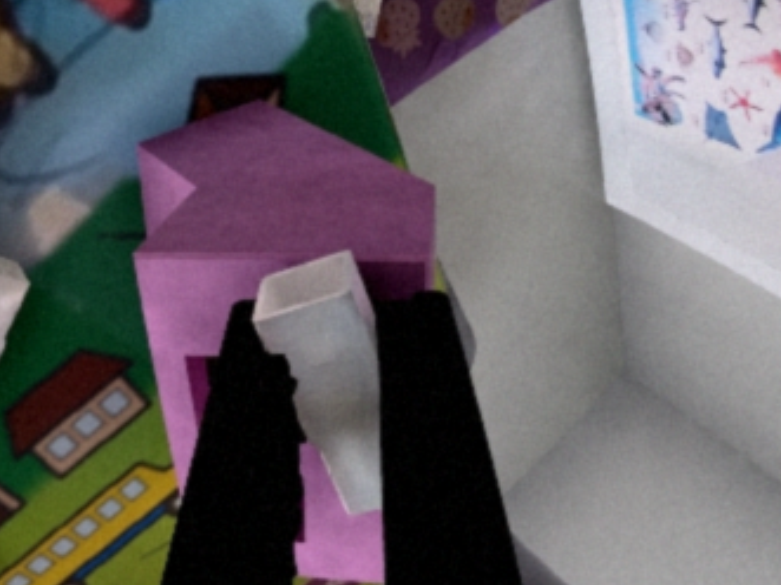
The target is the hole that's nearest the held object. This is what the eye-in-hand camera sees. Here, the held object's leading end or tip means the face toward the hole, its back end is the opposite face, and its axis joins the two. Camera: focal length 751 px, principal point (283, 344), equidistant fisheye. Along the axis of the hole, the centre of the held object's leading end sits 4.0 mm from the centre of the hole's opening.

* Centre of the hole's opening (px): (250, 456)
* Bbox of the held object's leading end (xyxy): [261, 248, 422, 464]
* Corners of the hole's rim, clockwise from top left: (184, 355), (293, 359), (309, 543), (216, 534)
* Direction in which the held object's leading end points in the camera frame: [0.07, -0.51, 0.86]
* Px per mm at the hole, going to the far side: 5.8
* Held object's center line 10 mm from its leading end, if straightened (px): (333, 419)
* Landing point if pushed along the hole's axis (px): (352, 347)
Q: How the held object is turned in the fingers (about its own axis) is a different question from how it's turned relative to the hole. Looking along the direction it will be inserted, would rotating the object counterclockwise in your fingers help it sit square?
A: No
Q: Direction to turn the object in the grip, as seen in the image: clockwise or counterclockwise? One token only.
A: clockwise
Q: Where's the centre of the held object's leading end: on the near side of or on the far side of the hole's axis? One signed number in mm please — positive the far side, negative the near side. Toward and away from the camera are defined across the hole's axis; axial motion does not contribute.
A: -20.5
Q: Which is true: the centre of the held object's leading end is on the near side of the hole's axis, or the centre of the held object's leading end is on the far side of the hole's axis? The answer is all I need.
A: Near side
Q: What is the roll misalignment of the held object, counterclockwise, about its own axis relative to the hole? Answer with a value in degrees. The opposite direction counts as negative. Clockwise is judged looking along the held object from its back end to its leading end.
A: 17
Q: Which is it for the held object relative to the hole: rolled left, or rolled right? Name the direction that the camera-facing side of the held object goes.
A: Left
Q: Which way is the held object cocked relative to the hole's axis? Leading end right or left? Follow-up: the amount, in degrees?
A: 8° left
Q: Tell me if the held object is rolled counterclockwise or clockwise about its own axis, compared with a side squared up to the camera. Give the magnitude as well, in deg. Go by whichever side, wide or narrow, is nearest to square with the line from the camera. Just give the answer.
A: 19° counterclockwise
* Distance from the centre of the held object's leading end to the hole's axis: 21.8 mm
